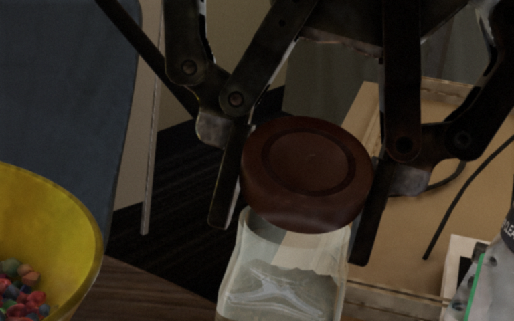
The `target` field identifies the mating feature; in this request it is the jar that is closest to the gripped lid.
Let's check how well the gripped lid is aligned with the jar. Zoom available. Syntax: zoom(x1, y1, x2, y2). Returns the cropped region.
zoom(180, 90, 410, 320)
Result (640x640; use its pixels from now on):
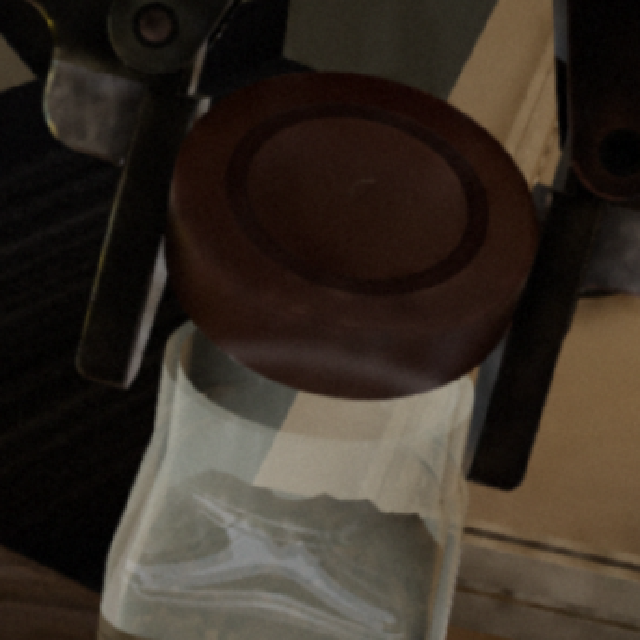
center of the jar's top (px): (319, 371)
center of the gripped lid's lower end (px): (340, 263)
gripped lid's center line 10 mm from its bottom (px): (354, 208)
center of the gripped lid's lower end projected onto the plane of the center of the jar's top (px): (327, 344)
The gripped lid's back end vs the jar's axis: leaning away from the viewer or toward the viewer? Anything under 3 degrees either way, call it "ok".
toward
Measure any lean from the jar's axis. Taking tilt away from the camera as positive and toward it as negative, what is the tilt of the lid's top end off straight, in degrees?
-23°
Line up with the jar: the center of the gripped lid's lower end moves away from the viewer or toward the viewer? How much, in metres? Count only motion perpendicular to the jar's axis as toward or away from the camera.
0.0079 m toward
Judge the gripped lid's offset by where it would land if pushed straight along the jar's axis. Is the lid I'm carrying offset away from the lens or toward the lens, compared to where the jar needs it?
It's offset away from the lens.
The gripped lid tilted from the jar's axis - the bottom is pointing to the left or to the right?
left
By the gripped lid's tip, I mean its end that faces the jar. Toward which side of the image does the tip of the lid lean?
Left
